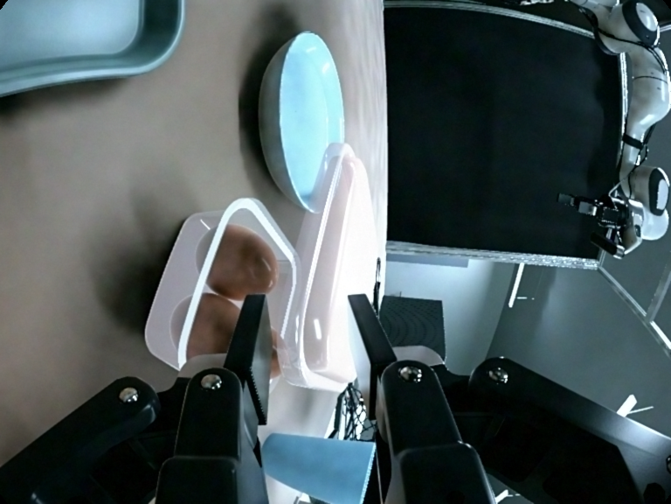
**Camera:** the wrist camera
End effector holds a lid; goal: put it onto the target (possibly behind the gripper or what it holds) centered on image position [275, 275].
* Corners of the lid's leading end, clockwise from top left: (334, 121), (363, 245), (337, 393), (261, 377)
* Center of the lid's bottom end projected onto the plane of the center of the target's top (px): (272, 273)
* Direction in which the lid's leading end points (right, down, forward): [-0.96, -0.06, 0.26]
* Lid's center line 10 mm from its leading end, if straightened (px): (357, 283)
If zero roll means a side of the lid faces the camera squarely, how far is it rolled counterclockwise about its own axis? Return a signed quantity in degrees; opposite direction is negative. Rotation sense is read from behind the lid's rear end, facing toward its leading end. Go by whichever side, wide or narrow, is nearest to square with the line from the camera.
-23
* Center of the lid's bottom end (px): (336, 281)
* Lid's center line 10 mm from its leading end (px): (357, 283)
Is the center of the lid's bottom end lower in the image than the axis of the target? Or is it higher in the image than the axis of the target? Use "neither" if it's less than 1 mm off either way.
neither
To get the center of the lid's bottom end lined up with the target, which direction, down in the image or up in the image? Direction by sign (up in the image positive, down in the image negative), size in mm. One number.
-0.6
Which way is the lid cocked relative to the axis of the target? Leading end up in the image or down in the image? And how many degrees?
Down, 1°
